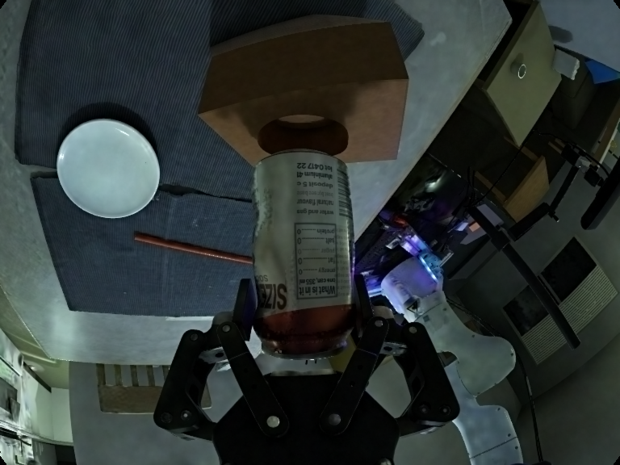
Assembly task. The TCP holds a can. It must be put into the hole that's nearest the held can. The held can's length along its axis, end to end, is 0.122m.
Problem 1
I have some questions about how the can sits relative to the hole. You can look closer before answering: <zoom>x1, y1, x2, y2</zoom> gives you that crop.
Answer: <zoom>230, 50, 610, 430</zoom>
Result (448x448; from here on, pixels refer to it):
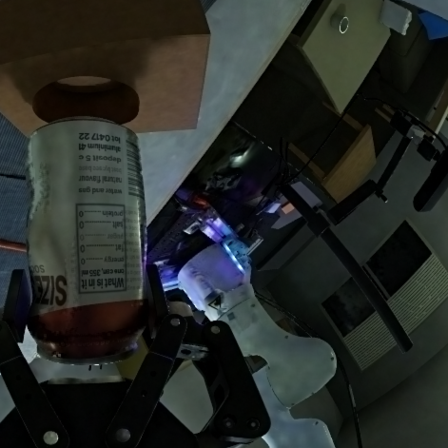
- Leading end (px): [85, 135]
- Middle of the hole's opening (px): [87, 107]
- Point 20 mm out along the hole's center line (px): [88, 135]
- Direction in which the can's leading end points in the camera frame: [-0.02, -0.99, 0.15]
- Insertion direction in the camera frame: [-0.02, -0.98, 0.18]
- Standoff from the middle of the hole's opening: 23.4 mm
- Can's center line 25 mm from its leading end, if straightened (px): [86, 175]
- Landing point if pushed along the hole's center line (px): [85, 101]
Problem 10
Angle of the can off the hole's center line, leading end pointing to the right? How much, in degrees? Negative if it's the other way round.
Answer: 0
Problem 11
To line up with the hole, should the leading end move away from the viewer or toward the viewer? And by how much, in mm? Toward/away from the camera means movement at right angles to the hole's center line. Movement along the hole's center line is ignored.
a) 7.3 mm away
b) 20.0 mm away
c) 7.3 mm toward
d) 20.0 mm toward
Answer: a
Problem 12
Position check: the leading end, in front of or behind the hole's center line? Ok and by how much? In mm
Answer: 7.3 mm in front
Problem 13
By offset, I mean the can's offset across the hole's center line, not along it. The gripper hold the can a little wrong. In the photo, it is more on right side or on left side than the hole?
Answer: Left side
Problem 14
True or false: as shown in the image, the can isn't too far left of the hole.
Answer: False
